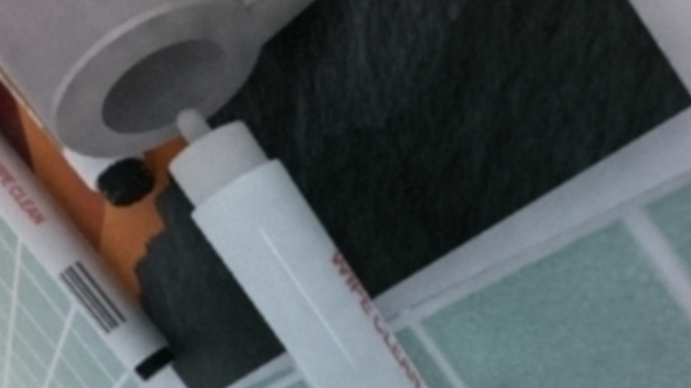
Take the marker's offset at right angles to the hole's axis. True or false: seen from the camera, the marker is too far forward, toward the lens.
False
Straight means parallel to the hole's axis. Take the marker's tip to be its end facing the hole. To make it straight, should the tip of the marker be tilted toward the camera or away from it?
The tip should be tilted 7° away from the camera.
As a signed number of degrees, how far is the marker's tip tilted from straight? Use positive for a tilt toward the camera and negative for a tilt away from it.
+7°
